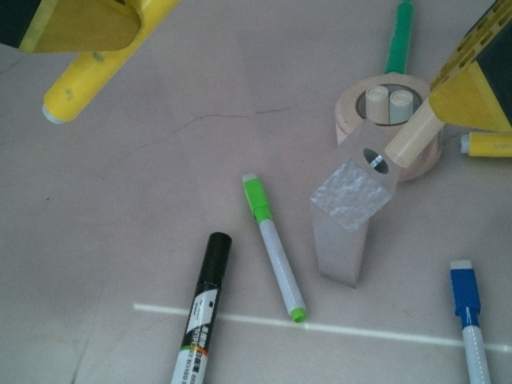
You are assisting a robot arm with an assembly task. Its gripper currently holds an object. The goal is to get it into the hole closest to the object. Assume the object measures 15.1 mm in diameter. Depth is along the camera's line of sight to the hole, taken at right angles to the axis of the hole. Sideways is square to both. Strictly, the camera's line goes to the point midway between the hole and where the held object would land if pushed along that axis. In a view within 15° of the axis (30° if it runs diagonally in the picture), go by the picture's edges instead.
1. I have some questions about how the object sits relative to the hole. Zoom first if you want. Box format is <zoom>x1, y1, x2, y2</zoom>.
<zoom>330, 90, 470, 230</zoom>
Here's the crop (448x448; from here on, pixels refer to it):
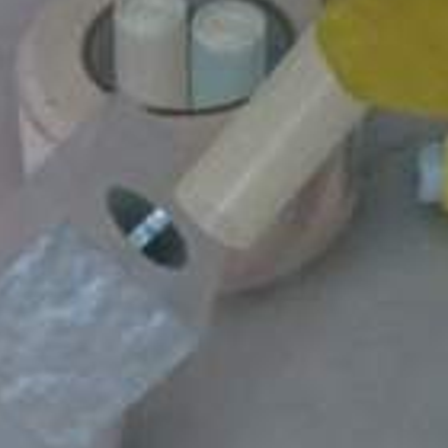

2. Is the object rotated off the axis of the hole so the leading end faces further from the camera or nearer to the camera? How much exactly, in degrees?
5 degrees nearer

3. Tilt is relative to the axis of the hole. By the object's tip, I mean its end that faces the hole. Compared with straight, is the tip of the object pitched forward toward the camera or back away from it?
The tip is pitched forward toward the camera.

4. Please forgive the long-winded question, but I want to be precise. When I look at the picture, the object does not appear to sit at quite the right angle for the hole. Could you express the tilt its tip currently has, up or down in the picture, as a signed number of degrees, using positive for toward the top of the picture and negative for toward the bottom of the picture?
-7°

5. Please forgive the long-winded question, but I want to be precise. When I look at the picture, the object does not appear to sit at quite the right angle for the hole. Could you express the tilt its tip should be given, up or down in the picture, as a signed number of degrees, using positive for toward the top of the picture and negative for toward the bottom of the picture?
+7°

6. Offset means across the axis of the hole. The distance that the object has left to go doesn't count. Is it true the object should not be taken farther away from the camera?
Yes

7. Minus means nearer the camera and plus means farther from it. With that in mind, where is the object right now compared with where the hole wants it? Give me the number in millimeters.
+3.4 mm

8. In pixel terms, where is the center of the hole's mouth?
(147, 227)

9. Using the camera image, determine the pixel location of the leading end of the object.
(212, 218)

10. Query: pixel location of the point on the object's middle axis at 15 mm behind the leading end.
(272, 147)

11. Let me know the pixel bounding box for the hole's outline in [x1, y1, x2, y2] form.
[106, 186, 187, 268]

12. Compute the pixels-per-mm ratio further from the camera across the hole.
2.5

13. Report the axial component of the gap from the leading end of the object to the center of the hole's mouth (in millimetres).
7.7

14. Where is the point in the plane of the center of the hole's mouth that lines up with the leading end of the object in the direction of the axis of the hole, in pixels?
(179, 248)
